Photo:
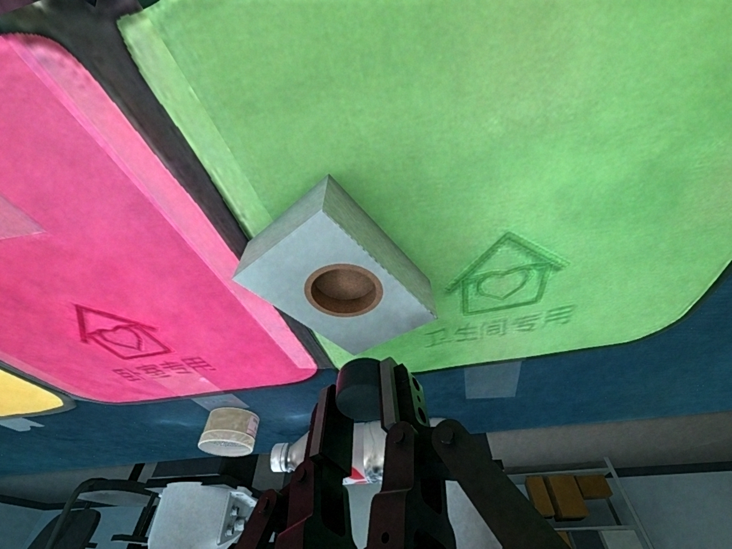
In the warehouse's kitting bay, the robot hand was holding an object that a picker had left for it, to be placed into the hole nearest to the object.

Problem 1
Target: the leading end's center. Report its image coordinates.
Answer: (365, 376)

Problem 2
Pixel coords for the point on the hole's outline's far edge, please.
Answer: (344, 313)

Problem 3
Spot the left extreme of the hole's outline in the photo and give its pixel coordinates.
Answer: (310, 291)

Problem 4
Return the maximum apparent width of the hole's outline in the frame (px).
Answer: 66 px

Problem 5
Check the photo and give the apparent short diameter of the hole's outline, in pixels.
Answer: 44 px

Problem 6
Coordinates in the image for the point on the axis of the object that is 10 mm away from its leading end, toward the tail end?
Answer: (365, 391)

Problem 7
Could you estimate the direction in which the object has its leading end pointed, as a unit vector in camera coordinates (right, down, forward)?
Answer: [0.01, -0.51, 0.86]

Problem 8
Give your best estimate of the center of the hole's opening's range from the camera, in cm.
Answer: 16.2 cm

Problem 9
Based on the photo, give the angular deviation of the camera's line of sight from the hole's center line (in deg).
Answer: 48 degrees

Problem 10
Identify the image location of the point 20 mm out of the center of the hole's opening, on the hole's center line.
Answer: (341, 323)

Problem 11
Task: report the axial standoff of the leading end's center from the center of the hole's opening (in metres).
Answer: 0.030 m

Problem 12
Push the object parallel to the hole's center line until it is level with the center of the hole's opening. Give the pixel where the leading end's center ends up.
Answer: (365, 329)

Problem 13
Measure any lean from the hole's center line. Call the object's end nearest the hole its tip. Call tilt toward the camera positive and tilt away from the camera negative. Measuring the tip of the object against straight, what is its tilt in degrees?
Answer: -14°

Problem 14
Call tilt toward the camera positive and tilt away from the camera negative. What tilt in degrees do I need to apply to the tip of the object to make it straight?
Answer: +14°

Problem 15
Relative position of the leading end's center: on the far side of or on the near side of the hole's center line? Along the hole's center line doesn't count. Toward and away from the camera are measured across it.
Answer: far side

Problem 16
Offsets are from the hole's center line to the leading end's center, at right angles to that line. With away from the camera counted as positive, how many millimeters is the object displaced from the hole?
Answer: 33 mm

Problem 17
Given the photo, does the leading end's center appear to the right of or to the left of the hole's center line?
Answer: right

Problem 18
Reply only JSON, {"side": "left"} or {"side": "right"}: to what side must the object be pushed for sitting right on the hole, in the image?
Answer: {"side": "left"}
